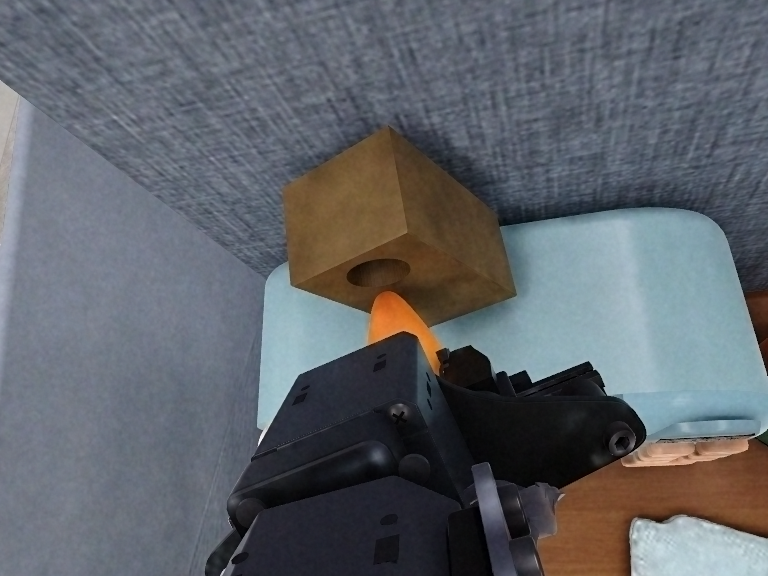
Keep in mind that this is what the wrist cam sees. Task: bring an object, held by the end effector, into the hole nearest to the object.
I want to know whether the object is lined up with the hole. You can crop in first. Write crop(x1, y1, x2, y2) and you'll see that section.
crop(340, 210, 460, 330)
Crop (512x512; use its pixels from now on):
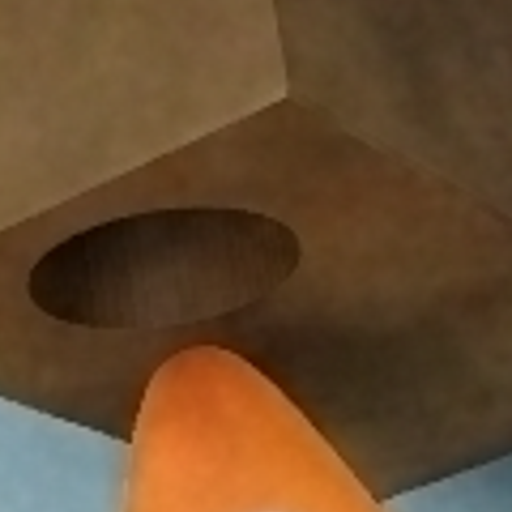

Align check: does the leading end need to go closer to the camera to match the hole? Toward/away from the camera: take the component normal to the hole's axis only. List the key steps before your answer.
Leading end at [188, 352], hole at [164, 271]
Gap along the axis ≈ 3.6 mm
Pushed straight in, it lands at [182, 311]
Its miss has a component of 42.8 px farther from the camera
Scale that way ≈ 5.13 px/mm
Offset = 42.8 / 5.13 = 8.3 mm
Final answer: Yes

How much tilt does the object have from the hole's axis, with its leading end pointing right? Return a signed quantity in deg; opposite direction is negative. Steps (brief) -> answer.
Leading end at [188, 352]
10 mm back along its center line: [222, 463]
If it were straight, that would be at [207, 467]
The difference has a component of 15.7 px right
At about 12.66 px/mm, that's 15.7 / 12.66 = 1.2 mm
Its tail end leans asin(1.2 / 10) = 7° that way, so its leading end points left
Final answer: -7

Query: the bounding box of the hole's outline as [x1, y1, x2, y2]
[27, 207, 300, 328]

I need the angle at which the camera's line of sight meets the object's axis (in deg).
67°

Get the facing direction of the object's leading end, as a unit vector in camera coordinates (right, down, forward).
[-0.26, -0.88, 0.40]

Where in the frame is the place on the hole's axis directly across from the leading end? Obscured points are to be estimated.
[171, 313]
